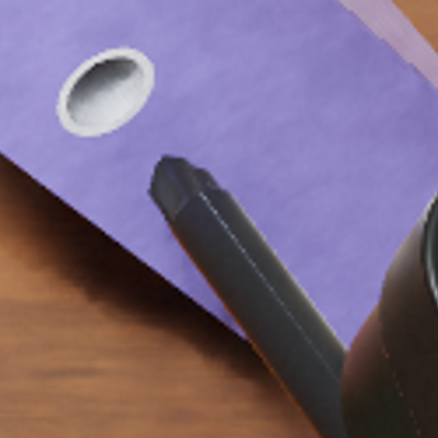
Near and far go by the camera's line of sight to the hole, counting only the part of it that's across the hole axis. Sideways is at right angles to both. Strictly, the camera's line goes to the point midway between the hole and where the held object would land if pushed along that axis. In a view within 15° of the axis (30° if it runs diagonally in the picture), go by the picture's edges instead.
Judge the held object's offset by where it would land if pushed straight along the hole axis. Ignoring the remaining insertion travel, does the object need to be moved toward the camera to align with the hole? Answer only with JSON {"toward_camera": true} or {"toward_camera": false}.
{"toward_camera": true}
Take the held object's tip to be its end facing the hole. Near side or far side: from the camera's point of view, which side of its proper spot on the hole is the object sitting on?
Far side
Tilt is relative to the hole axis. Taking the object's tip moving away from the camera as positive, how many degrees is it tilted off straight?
-2°
